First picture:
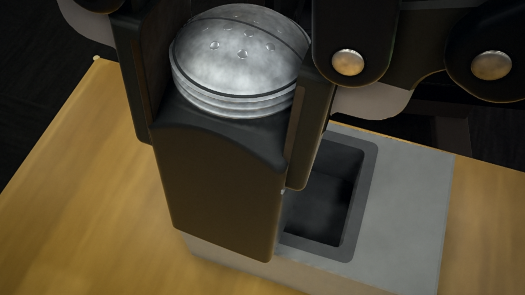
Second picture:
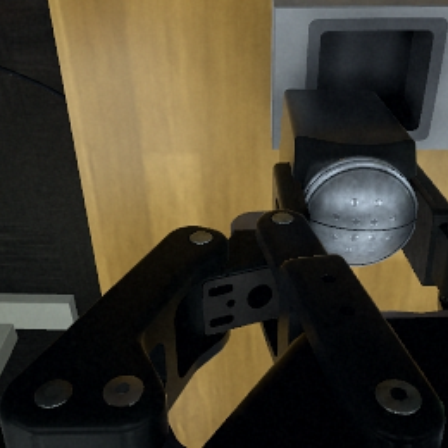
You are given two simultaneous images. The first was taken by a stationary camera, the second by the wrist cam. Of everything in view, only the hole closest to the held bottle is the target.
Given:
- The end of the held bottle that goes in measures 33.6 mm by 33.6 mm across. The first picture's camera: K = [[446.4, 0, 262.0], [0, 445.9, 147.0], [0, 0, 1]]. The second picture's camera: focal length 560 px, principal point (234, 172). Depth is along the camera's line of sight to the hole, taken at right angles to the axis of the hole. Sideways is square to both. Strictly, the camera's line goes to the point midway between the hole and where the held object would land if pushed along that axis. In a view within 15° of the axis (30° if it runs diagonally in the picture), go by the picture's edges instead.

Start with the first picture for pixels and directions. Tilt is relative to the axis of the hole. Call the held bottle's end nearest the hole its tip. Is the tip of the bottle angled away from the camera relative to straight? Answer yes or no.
no
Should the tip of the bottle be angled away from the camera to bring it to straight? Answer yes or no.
yes
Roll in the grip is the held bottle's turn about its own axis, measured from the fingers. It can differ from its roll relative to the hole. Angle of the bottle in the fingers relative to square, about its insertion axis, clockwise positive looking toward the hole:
+2°
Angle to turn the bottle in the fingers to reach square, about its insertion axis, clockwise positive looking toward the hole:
-2°
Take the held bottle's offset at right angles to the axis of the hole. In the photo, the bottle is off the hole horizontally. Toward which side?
The left side
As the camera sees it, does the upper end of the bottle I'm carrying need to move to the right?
No
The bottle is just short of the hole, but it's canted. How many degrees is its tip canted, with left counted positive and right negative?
+4°
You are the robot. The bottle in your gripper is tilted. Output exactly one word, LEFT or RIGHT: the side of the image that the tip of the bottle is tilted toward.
LEFT
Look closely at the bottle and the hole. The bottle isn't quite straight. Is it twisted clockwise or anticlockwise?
clockwise
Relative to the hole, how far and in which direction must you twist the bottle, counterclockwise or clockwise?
Twist it 3° counterclockwise.
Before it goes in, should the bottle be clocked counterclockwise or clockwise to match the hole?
counterclockwise
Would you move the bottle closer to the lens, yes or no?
No
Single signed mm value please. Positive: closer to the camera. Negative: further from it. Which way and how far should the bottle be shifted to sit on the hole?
-10.8
